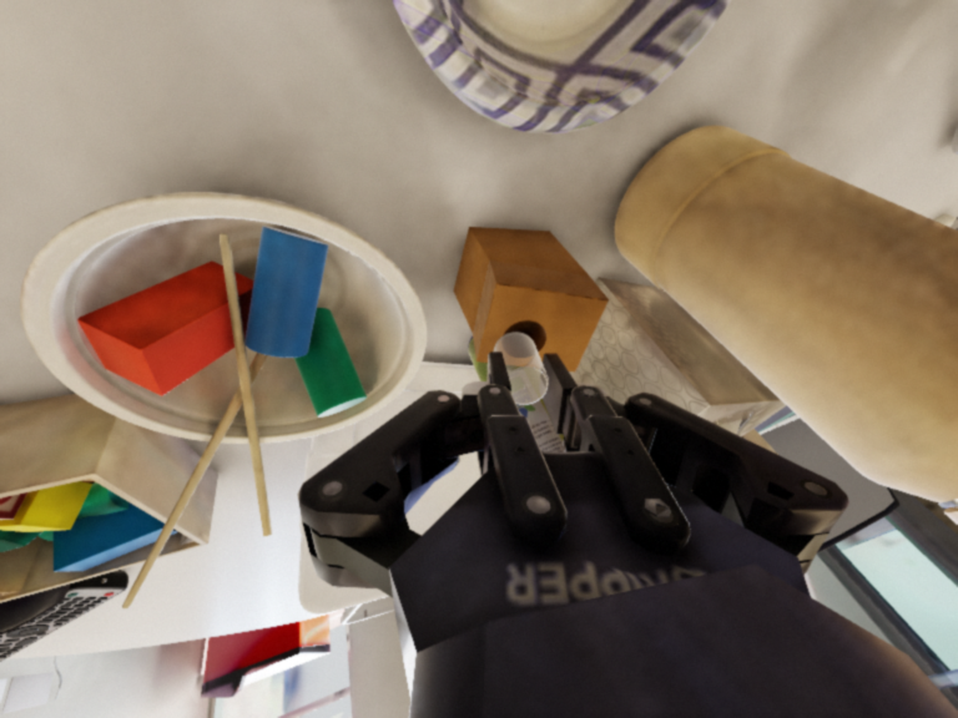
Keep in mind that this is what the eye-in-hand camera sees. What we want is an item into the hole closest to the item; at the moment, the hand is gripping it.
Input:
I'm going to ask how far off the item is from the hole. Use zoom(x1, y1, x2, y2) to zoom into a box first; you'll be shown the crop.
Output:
zoom(450, 300, 590, 440)
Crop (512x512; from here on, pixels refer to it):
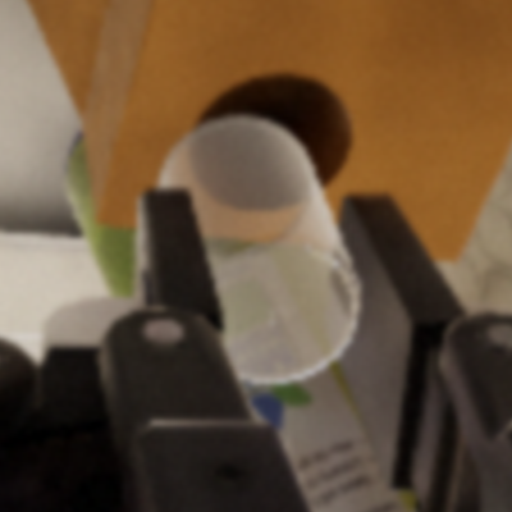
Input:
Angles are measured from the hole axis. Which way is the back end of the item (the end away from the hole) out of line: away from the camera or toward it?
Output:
Toward it
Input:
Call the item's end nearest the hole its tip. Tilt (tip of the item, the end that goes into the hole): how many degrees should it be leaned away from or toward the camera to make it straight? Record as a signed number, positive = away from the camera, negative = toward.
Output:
-11°
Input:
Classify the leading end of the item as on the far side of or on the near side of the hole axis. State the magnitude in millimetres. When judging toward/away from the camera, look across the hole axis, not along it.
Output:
2 mm to the far side
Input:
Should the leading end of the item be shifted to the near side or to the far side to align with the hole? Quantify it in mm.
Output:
2 mm to the near side
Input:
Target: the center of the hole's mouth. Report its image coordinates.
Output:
(270, 145)
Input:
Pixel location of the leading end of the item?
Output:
(235, 188)
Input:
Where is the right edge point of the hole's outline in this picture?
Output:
(351, 120)
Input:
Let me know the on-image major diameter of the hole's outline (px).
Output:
167
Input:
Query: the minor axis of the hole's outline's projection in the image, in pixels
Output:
133
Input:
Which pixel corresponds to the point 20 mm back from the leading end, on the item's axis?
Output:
(256, 251)
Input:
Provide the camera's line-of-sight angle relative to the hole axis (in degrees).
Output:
36
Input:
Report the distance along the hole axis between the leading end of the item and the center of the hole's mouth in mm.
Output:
5 mm
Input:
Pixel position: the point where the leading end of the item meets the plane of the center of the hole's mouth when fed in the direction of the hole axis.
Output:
(230, 169)
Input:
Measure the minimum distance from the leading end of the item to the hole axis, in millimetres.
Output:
7
